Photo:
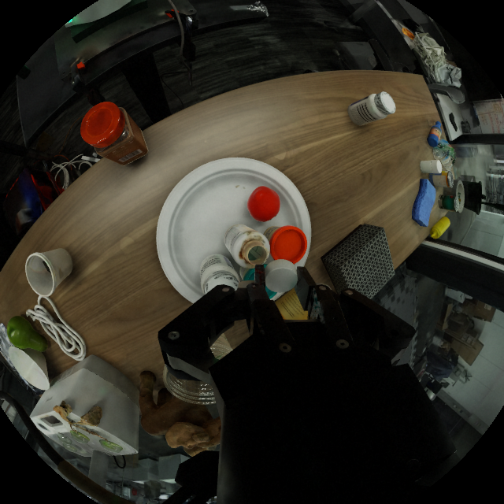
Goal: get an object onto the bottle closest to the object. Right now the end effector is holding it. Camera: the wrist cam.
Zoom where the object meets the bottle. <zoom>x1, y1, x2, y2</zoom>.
<zoom>220, 230, 320, 330</zoom>
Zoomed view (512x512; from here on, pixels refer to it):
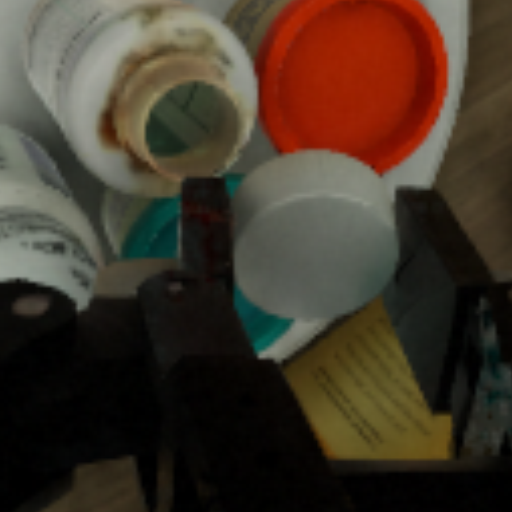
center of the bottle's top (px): (193, 130)
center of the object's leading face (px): (309, 216)
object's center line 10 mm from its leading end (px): (314, 256)
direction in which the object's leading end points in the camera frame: [0.02, -0.54, 0.84]
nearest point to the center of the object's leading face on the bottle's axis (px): (258, 190)
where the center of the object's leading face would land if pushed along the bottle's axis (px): (237, 153)

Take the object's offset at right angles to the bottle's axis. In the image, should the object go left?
Yes

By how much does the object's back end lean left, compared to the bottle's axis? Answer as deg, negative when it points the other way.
15

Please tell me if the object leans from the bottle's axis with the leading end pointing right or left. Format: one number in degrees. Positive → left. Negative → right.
-15

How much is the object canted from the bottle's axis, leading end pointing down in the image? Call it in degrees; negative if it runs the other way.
-18

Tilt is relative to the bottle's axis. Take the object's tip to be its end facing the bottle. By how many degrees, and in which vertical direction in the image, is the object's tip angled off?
18° up

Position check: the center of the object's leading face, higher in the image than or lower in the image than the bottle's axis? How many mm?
lower, 5.4 mm
